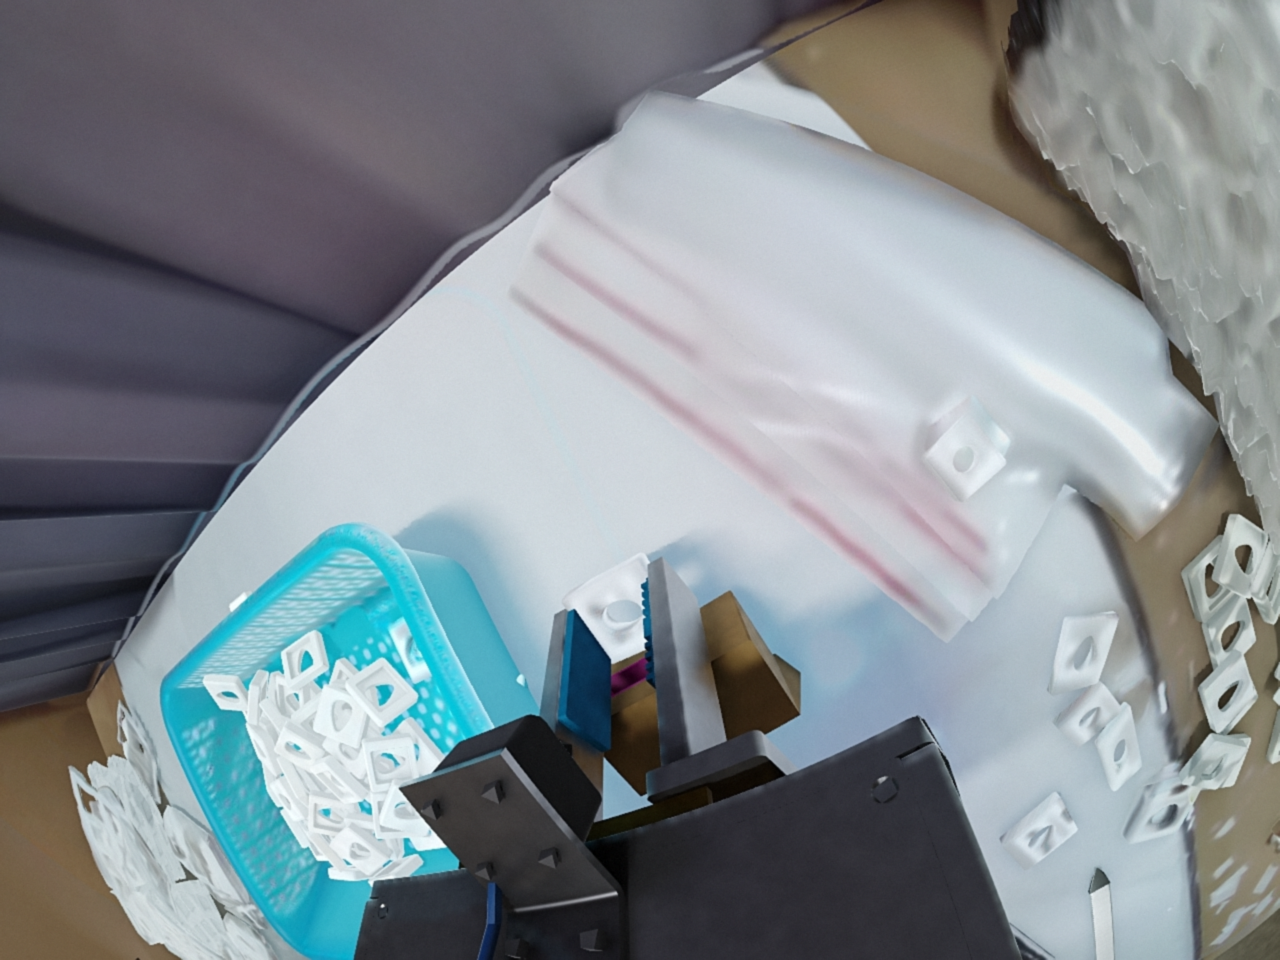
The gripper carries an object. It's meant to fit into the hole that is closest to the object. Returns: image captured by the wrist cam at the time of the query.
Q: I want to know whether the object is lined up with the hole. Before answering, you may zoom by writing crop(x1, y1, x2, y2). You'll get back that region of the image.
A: crop(540, 580, 720, 760)
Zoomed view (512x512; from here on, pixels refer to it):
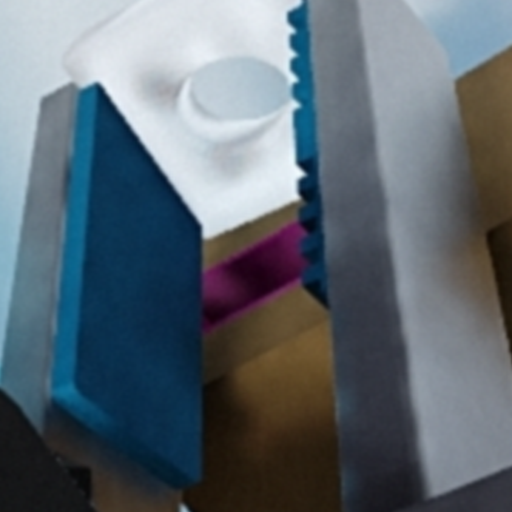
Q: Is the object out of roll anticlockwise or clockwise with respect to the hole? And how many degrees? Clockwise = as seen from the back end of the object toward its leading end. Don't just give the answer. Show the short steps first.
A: Across its leading end, its midline runs from (208, 229) to (411, 138)
Matched to the hole, that would run from (203, 243) to (413, 125)
So it's rolled about 14° clockwise
So: clockwise, 14°
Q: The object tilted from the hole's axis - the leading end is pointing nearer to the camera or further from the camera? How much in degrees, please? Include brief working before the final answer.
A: If it were straight, the object would be seen about 66° from end-on
It's seen about 70° from end-on
Its back end leans 70 - 66 = 4° further from the camera, so its leading end points nearer to the camera
So: nearer, 4°
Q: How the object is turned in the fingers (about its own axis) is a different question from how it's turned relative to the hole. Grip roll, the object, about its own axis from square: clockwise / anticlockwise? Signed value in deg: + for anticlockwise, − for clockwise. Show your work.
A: Across its leading end, its midline runs from (208, 229) to (411, 138)
Square in the fingers, that would run from (206, 234) to (413, 132)
So it's rolled about 5° clockwise
So: -5
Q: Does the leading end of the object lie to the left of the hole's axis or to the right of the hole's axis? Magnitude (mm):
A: right, 4.3 mm
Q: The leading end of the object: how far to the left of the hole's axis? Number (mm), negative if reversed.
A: -4.3
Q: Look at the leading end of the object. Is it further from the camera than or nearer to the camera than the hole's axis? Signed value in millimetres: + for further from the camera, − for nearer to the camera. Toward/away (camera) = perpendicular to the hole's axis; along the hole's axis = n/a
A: 0.5
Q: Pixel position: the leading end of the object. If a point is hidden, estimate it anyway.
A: (306, 186)
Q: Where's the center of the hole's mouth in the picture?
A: (307, 245)
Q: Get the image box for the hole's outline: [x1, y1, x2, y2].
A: [176, 146, 445, 343]
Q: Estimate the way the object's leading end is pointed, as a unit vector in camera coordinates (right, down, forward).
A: [0.54, 0.84, 0.10]
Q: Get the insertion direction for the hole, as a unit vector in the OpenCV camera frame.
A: [0.55, 0.82, 0.17]
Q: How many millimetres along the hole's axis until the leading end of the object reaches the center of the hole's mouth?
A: 6.3 mm
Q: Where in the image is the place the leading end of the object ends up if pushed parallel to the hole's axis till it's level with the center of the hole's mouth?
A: (334, 223)
